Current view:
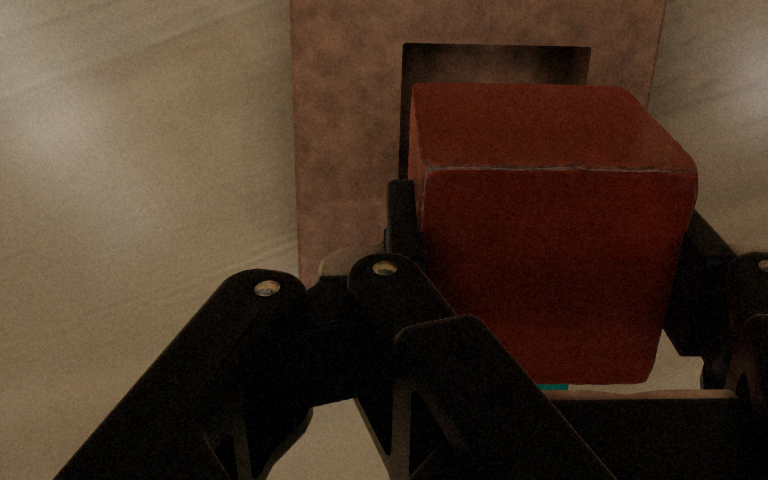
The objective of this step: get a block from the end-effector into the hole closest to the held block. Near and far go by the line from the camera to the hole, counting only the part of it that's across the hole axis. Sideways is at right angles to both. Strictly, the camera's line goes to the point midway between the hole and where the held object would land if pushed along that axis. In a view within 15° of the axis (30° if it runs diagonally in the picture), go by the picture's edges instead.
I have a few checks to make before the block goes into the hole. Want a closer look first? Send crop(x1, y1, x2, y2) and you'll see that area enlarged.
crop(300, 0, 660, 360)
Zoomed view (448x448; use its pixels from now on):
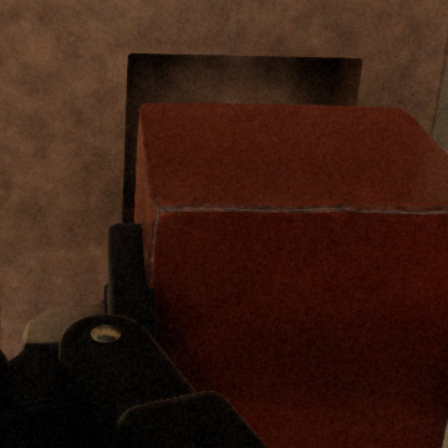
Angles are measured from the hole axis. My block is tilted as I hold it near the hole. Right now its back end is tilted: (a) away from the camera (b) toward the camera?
a
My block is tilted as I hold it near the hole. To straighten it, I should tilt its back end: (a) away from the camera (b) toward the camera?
b
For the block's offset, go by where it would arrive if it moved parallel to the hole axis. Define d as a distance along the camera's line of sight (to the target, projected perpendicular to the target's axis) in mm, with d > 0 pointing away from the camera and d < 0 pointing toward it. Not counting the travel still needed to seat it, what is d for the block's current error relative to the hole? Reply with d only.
3
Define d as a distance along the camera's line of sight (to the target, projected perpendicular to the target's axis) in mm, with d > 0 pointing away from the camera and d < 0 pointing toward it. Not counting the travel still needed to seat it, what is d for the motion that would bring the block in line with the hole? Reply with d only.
-3
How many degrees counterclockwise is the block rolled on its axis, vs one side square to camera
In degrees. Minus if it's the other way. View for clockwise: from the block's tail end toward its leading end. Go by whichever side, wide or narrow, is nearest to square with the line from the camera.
-24
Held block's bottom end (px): (257, 222)
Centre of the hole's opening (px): (235, 167)
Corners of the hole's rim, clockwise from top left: (127, 53), (363, 58), (333, 271), (120, 266)
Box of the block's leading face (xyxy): [129, 100, 403, 329]
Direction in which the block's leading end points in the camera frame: [-0.01, -0.49, 0.87]
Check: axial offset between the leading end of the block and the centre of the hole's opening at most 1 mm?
No
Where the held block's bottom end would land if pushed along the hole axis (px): (240, 177)
